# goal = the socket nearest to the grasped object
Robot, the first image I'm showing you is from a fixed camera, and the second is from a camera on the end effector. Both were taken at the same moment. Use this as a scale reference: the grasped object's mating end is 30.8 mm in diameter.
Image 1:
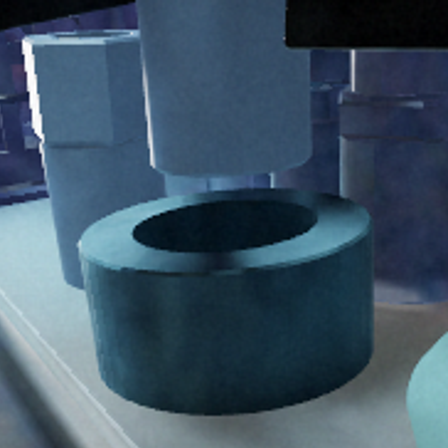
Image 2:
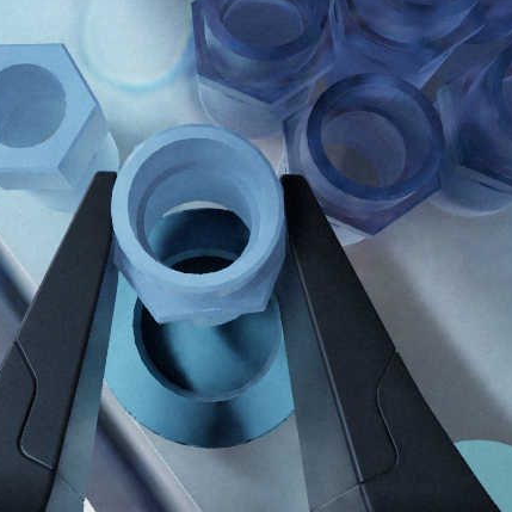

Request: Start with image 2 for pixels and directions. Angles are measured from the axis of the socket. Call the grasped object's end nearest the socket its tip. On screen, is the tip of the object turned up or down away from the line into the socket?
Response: down

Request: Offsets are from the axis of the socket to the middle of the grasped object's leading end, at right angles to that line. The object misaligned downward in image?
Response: No

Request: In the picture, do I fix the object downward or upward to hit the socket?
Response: Fix it downward in the picture.

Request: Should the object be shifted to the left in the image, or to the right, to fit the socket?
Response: It should be shifted to the right.

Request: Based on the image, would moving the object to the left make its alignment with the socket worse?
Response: Yes

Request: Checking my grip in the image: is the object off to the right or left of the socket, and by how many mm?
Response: Left, 1 mm
